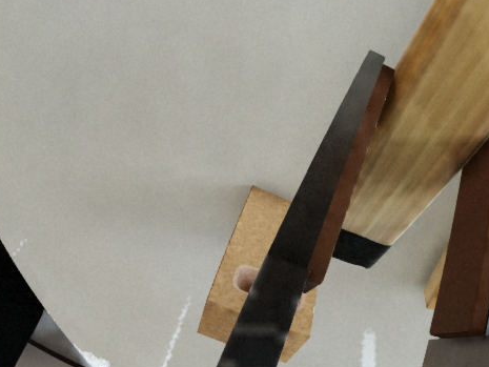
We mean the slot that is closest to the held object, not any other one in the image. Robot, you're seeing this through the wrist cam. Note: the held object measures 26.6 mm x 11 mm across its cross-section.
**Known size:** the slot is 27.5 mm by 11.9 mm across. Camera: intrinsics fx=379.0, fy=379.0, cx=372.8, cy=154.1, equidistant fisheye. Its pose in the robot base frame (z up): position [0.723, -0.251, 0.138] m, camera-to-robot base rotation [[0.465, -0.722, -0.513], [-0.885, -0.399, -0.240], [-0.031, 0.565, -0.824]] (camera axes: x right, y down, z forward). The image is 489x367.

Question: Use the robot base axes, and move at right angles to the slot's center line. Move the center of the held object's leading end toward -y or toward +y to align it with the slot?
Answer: +y
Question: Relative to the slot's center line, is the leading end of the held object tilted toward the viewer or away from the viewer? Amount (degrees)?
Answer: Away, 11.5°
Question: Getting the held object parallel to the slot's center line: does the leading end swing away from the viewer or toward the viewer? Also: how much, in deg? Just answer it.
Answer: Toward, 11.5°
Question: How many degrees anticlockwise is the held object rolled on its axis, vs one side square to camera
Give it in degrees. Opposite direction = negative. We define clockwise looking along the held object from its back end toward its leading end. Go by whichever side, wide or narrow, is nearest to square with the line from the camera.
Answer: +18.1
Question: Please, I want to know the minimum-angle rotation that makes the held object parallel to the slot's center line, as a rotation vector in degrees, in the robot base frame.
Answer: [0, 11, -4]
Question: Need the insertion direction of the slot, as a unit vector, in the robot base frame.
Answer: [-1.00, 0.00, 0.00]
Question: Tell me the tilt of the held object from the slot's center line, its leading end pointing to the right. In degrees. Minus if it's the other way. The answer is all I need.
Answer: +0.6
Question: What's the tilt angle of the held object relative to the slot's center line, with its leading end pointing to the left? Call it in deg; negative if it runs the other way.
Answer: -0.6
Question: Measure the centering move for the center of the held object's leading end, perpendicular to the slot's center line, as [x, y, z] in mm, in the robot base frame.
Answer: [0.0, 14.8, 2.4]
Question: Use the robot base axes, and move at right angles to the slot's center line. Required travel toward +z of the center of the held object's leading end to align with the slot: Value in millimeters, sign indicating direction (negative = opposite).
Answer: +2.4
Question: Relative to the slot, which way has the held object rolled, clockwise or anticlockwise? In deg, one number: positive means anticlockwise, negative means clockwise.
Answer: -3.2
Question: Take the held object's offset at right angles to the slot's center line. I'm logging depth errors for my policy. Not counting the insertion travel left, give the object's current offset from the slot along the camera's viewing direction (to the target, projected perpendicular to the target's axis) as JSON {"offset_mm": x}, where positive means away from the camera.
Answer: {"offset_mm": 6.5}
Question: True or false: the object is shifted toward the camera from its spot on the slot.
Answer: False
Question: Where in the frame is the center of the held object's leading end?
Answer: (339, 247)
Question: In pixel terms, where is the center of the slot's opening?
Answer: (270, 287)
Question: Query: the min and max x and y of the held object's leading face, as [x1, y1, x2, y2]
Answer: [303, 225, 374, 269]
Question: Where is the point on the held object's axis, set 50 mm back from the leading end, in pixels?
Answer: (404, 158)
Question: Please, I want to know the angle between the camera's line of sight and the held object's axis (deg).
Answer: 33.1°
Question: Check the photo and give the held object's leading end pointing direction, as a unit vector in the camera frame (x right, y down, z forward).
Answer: [-0.39, 0.63, 0.67]
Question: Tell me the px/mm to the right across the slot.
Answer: 2.5
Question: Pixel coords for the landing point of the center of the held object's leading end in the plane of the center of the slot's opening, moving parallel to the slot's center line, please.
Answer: (304, 295)
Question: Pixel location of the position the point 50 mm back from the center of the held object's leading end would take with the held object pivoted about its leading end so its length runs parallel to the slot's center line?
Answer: (415, 141)
